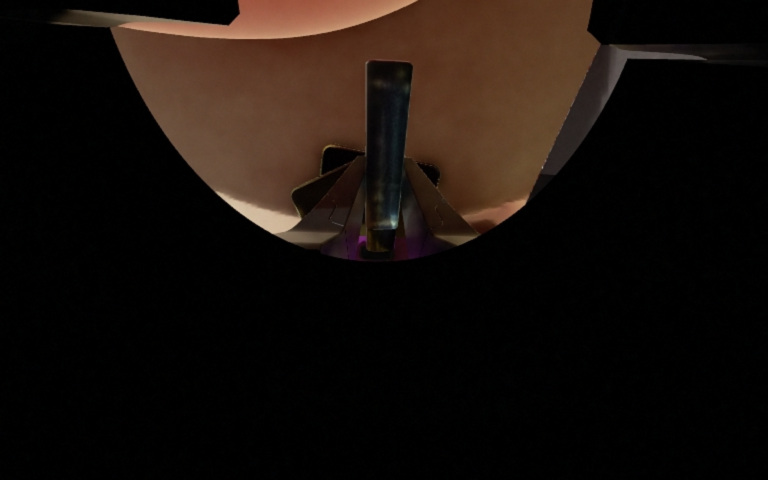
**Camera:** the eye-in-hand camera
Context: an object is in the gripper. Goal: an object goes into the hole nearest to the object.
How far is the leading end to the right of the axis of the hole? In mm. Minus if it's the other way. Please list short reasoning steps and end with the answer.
Leading end at (380, 247), hole at (376, 252)
Gap along the axis ≈ 2.4 mm
Pushed straight in, it lands at (380, 250)
Its miss has a component of 3.1 px right
Scale that way ≈ 1.69 px/mm
Offset = 3.1 / 1.69 = 1.8 mm
=> 1.8

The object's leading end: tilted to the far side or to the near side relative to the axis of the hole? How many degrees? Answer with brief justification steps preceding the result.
If it were straight, the object would be seen about 49° from end-on
It's seen about 50° from end-on
Its rear end leans 50 - 49 = 1° to the far side, so its leading end points to the near side
=> 1 deg to the near side

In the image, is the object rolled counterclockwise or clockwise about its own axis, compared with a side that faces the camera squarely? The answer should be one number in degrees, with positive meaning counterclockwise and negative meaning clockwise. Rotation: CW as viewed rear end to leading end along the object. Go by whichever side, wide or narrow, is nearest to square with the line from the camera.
5

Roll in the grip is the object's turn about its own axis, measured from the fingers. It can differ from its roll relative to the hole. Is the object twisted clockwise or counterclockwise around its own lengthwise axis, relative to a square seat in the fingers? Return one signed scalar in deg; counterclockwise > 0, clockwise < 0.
3
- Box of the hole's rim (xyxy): [361, 245, 392, 260]
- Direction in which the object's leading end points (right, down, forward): [-0.05, 0.78, 0.62]
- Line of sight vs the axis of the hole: 47 deg
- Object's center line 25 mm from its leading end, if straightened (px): (381, 211)
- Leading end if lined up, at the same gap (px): (376, 249)
